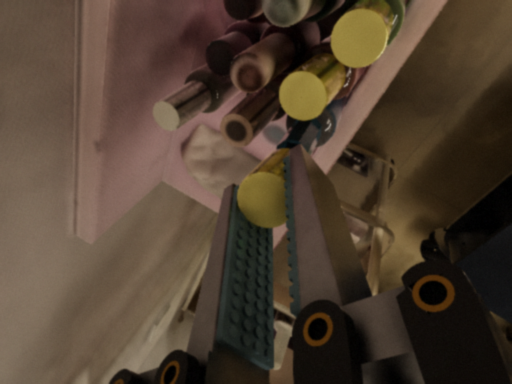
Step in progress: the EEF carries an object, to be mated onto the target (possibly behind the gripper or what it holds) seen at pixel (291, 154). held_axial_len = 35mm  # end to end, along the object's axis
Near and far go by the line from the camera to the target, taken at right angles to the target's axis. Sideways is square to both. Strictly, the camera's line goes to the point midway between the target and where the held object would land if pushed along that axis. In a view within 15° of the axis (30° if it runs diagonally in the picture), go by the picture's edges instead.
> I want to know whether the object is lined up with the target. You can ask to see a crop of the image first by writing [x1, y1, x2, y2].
[180, 100, 350, 270]
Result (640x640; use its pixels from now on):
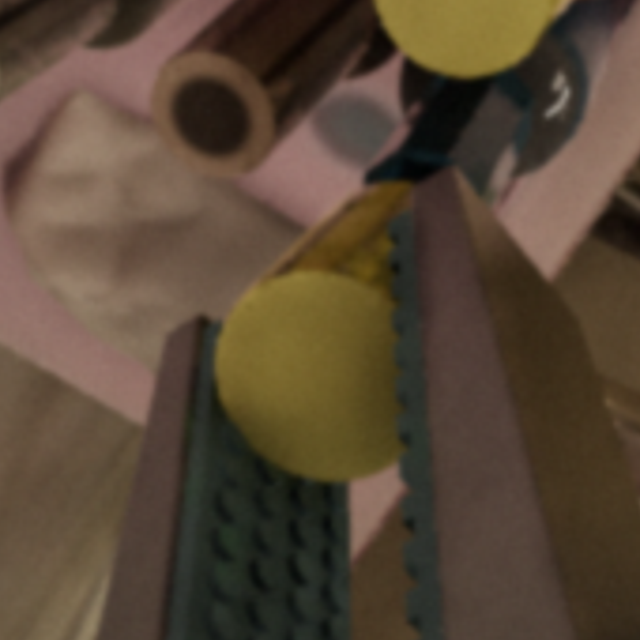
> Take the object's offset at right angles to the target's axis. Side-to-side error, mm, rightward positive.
2 mm
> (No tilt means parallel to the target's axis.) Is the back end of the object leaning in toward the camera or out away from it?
toward
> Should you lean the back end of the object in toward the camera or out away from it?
away
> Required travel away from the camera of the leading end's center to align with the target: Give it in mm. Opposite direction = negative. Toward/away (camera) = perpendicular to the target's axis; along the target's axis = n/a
+2
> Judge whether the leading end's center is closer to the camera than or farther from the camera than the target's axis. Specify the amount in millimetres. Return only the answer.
2 mm closer
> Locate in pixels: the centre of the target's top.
(420, 206)
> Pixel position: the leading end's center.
(399, 270)
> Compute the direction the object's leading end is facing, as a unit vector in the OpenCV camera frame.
[0.28, -0.33, 0.90]
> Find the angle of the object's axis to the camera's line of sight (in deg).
20
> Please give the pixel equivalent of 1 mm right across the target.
8.0
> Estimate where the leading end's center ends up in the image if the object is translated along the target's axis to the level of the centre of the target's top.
(438, 203)
